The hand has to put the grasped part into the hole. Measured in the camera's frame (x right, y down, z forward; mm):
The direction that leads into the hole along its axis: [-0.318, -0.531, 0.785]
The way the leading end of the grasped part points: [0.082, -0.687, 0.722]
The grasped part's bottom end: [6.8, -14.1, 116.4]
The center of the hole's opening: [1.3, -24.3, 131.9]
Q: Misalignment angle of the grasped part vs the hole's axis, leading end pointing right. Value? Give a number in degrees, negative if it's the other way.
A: +23
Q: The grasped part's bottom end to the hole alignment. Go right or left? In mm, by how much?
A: right, 0.7 mm
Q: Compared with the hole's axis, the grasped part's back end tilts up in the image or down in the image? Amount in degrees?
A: down, 9 degrees
